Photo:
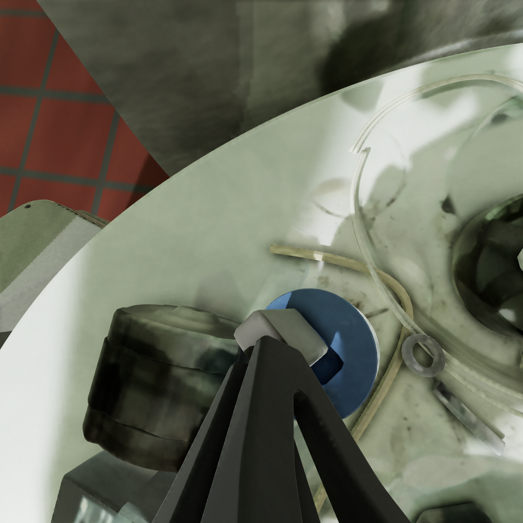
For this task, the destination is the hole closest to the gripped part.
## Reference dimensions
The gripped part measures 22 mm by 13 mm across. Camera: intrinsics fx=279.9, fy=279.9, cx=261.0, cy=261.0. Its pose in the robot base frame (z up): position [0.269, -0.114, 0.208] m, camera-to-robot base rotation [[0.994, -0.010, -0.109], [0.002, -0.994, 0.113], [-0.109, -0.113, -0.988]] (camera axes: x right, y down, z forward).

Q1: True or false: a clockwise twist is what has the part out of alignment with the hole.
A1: True
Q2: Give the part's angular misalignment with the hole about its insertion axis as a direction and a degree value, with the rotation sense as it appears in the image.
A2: clockwise 3.4 deg
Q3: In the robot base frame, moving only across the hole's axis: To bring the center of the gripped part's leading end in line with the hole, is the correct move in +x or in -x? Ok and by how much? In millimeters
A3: 1.8 mm +x
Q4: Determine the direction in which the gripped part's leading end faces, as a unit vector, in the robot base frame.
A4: [0.33, -0.03, -0.94]
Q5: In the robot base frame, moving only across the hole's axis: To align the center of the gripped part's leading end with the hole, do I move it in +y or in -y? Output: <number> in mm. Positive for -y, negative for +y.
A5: 6.0
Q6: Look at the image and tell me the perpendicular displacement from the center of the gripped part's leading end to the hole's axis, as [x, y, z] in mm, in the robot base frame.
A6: [1.8, -6.0, 1.4]
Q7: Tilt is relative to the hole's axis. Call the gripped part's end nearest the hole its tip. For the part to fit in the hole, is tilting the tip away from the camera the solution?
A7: Yes
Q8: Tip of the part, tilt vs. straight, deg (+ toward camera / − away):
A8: 2.4°
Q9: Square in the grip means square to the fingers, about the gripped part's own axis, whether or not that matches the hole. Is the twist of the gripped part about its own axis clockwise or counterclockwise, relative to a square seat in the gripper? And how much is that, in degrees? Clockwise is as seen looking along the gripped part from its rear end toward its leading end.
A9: 9.6° counterclockwise
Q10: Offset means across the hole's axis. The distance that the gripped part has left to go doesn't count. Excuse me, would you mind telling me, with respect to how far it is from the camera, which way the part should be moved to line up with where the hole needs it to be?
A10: Nearer the camera
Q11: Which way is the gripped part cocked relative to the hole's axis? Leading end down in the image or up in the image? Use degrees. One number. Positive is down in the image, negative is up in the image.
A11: -4.8
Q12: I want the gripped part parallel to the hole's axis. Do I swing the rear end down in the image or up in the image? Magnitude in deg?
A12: 4.8° up
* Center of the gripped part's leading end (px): (301,336)
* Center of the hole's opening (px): (307,352)
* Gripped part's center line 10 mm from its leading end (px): (293,339)
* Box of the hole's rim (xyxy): [272, 314, 346, 394]
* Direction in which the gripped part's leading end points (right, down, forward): [0.43, 0.14, 0.89]
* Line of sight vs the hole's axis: 15.5°
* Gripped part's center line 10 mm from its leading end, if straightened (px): (293,337)
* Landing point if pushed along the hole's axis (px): (302,336)
